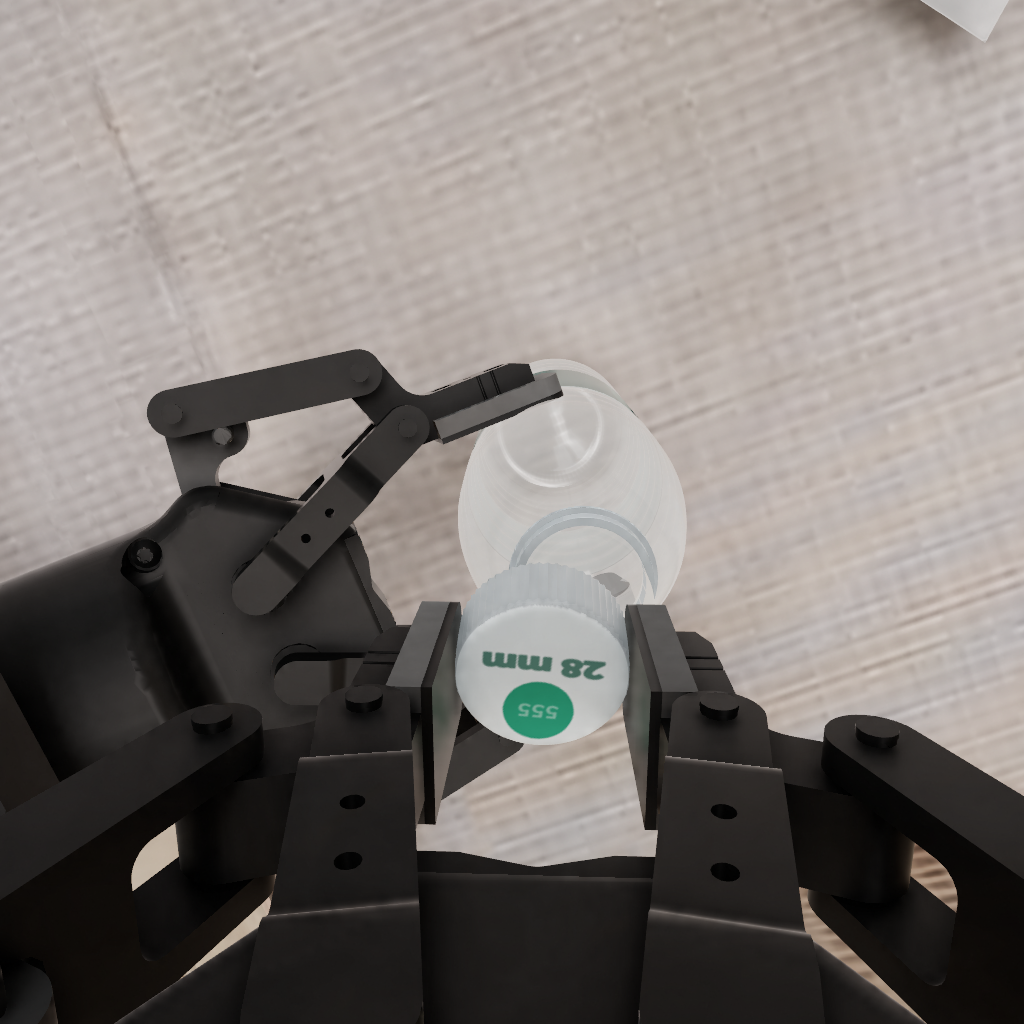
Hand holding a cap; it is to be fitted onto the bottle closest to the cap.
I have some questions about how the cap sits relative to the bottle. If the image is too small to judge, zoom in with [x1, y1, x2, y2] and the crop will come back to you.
[260, 410, 650, 800]
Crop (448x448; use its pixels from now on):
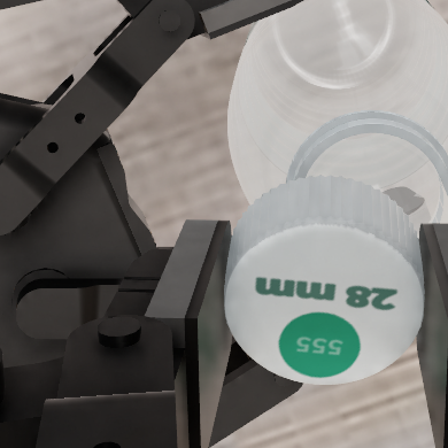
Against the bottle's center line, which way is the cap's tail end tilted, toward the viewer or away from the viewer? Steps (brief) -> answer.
If it were straight, the cap would be seen about 22° from end-on
It's seen about 34° from end-on
Its tail end leans 34 - 22 = 12° away from the viewer, so its leading end points toward the viewer
Answer: away
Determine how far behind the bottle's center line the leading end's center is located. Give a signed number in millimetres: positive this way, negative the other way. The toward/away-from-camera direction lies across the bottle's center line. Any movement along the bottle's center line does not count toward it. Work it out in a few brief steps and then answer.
Leading end at [324, 258], bottle at [376, 225]
Gap along the axis ≈ 10.9 mm
Pushed straight on, it lands at [323, 234]
Its miss has a component of 2.8 px away from the viewer
Scale that way ≈ 5.54 px/mm
Offset = 2.8 / 5.54 = 0.5 mm
Answer: 0.5
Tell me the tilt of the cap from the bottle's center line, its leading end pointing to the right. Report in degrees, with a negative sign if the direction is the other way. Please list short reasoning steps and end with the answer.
Leading end at [324, 258]
10 mm back along its center line: [324, 295]
If it were straight, that would be at [325, 283]
The difference has a component of 3.0 px to the left
At about 6.62 px/mm, that's 3.0 / 6.62 = 0.5 mm
Its tail end leans asin(0.5 / 10) = 3° that way, so its leading end points to the right
Answer: 3
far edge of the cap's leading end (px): [336, 335]
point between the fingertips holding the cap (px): [323, 296]
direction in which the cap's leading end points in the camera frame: [0.04, -0.43, 0.90]
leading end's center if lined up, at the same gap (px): [381, 249]
